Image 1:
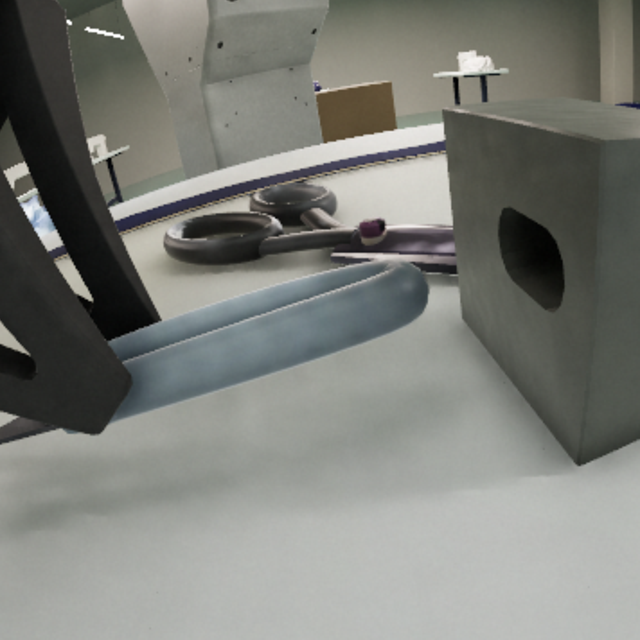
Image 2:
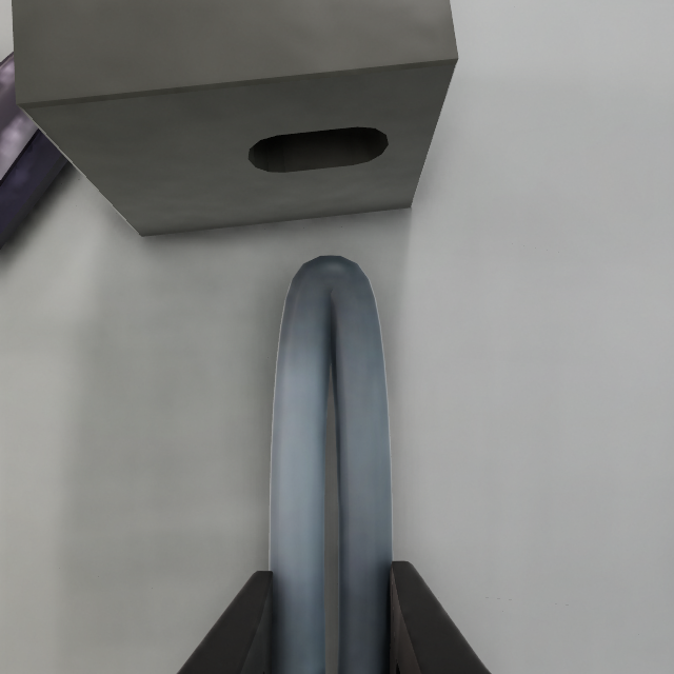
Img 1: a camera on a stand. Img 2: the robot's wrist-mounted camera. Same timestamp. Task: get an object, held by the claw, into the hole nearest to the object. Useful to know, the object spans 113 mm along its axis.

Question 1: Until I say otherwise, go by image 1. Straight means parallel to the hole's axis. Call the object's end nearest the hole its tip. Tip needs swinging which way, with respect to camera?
Away from the camera.
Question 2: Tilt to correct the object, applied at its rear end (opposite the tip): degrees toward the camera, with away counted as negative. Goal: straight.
7°
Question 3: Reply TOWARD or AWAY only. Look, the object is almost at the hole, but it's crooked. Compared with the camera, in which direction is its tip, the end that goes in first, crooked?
TOWARD
